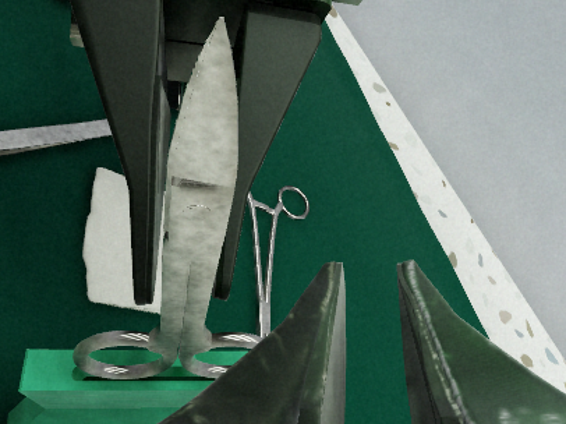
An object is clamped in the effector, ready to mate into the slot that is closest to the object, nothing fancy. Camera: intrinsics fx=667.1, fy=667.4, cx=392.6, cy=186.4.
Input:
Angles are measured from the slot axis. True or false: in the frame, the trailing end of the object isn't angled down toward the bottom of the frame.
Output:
True
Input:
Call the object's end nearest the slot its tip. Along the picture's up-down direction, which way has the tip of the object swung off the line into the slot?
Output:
Downward
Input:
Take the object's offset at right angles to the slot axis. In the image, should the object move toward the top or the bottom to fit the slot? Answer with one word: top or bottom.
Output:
top
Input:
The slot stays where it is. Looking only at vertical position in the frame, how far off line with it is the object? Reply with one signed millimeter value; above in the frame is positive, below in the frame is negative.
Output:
-1.4 mm
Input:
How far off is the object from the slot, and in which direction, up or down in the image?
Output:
1.4 mm down
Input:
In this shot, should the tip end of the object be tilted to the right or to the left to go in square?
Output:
It should be tilted to the right.
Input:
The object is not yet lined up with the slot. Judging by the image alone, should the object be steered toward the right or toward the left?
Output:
Toward the left
